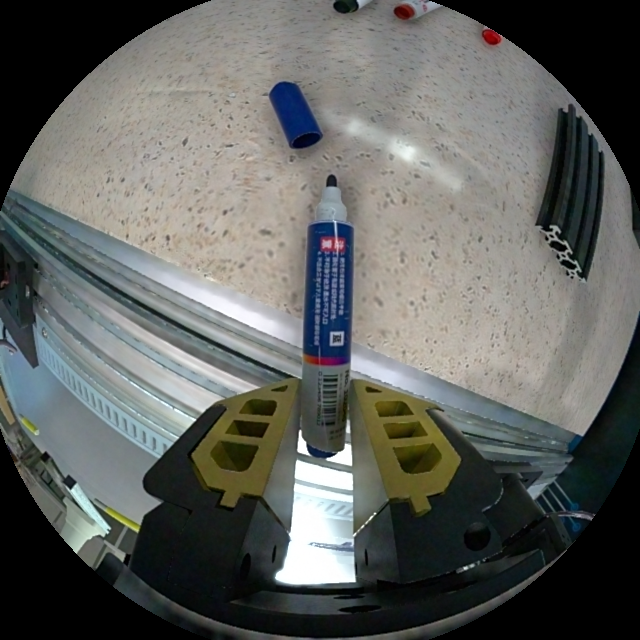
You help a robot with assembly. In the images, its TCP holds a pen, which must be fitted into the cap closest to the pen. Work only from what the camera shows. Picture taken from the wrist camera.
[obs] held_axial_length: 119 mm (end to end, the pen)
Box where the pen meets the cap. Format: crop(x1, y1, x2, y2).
crop(260, 70, 420, 230)
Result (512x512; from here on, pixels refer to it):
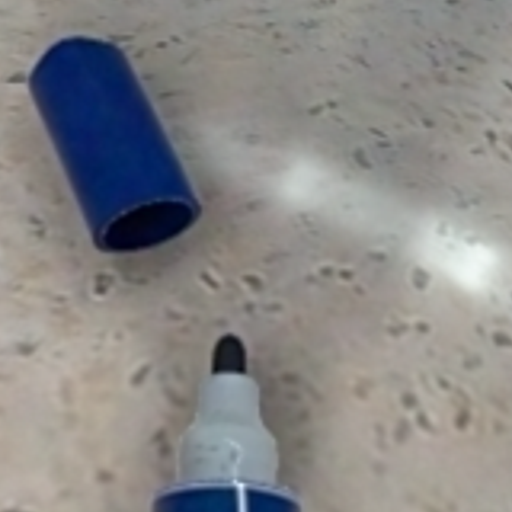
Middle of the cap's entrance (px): (147,226)
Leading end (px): (229,334)
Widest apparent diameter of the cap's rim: 93 px
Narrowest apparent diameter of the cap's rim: 40 px
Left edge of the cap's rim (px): (104,243)
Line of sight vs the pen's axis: 60°
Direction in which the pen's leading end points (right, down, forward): [0.03, -0.99, -0.10]
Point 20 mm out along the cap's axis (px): (199,347)
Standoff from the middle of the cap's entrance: 19.6 mm
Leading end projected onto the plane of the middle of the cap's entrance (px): (178,216)
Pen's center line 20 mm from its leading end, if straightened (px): (283,472)
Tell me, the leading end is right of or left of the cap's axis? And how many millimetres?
Right, 4.3 mm
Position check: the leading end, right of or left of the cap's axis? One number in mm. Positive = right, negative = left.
4.3
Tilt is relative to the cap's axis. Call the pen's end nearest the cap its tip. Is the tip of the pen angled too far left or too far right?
Too far right
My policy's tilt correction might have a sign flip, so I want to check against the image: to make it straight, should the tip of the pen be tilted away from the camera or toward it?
The tip should be tilted toward the camera.
